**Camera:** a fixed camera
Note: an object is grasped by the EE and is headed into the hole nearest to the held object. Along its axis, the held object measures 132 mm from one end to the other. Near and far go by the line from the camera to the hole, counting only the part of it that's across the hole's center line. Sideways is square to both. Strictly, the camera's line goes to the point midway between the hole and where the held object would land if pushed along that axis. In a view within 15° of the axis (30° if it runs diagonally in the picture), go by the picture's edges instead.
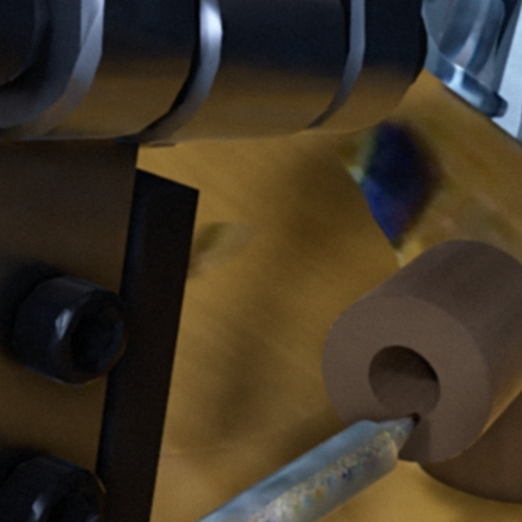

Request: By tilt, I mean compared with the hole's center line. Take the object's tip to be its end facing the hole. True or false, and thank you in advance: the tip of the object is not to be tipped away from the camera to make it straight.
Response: False
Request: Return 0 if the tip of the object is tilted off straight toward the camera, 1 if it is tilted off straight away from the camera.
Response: 0
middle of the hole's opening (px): (404, 382)
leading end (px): (417, 415)
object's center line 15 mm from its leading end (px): (340, 474)
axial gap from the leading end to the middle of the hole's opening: 2.2 mm
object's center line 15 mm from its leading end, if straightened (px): (357, 475)
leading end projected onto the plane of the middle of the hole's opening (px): (425, 407)
